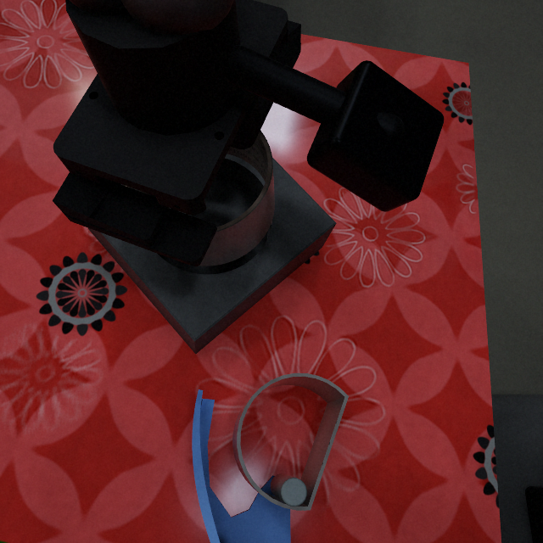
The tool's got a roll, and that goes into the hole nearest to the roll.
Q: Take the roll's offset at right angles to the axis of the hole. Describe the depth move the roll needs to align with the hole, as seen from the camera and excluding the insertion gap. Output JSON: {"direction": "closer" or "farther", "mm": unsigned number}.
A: {"direction": "closer", "mm": 1.2}
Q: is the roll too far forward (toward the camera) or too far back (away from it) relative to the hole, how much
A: too far back, 1.2 mm
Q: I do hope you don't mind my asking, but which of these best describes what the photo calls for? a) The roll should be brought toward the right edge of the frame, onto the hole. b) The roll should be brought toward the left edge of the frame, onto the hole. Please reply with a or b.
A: b
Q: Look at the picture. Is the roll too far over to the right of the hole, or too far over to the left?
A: right
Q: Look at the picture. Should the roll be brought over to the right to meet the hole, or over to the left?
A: left
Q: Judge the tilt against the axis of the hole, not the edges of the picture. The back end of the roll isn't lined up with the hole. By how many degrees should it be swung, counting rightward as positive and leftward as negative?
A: +9°
